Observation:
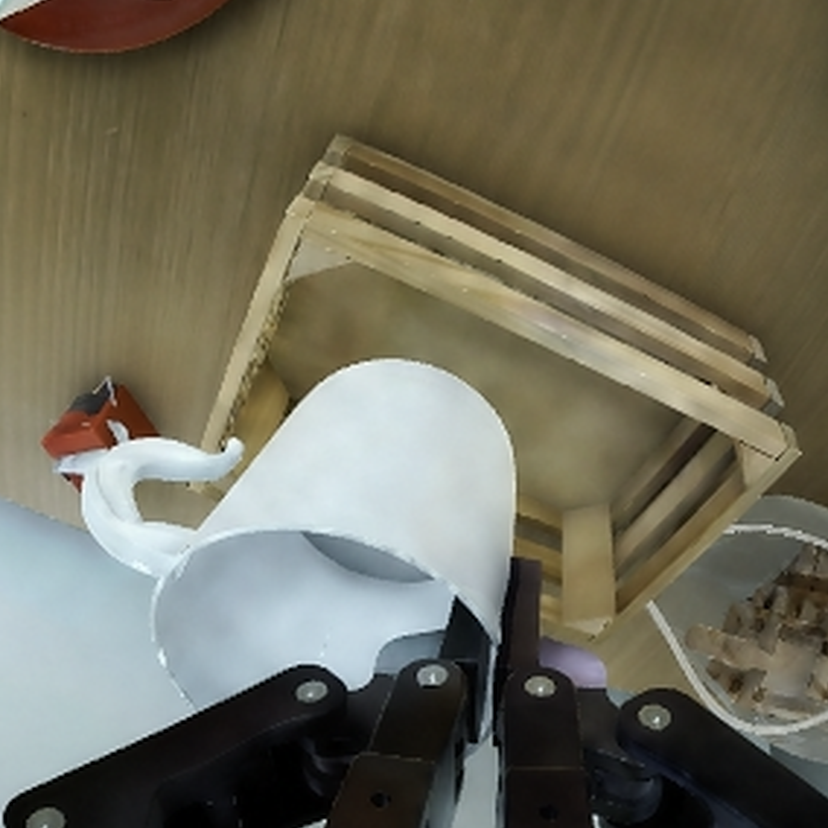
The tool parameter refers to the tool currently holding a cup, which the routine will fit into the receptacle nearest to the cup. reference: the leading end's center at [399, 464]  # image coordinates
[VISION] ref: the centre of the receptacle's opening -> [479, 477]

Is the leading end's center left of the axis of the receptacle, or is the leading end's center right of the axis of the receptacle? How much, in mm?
23.3 mm left

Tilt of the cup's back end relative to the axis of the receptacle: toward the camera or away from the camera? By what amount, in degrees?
12.6° toward

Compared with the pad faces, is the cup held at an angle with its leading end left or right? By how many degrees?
0.2° right

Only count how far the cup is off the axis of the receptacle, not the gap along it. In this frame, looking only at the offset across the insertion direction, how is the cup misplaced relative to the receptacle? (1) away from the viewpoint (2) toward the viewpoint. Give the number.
2

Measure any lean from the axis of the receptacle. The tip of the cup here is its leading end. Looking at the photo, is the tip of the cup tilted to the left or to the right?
To the right.

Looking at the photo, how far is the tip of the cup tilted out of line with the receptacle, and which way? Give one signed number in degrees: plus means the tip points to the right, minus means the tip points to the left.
3.5°
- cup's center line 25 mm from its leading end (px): [381, 514]
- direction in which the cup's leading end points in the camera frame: [0.22, -0.39, 0.89]
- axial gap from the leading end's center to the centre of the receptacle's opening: 8.0 mm
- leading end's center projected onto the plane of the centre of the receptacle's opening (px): [403, 445]
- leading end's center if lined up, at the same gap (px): [477, 497]
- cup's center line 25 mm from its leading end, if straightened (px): [385, 530]
